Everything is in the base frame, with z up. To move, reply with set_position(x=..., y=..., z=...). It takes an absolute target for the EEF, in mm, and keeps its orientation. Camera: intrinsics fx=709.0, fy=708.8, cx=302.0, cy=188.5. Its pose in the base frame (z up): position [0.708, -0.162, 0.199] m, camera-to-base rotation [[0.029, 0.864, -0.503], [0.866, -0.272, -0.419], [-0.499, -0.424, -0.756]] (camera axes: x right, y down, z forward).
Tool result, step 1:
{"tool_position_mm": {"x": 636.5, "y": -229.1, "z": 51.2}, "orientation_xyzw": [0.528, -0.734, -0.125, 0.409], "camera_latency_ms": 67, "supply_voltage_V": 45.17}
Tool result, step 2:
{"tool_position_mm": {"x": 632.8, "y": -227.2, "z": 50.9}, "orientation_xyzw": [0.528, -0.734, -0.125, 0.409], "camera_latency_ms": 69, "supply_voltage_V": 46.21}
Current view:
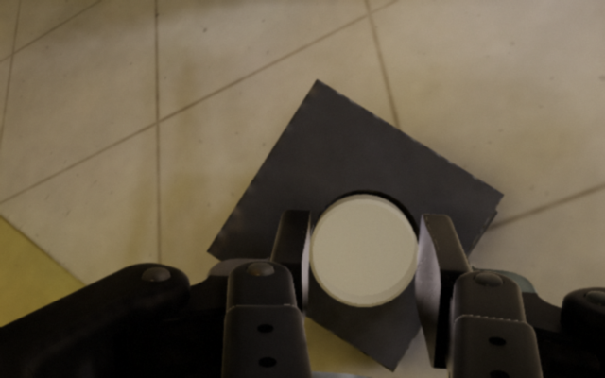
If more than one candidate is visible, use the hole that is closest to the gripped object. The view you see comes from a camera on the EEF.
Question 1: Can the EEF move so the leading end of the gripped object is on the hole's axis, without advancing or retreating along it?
set_position(x=632.9, y=-226.5, z=50.5)
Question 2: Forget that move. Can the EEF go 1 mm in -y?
set_position(x=632.8, y=-228.2, z=50.9)
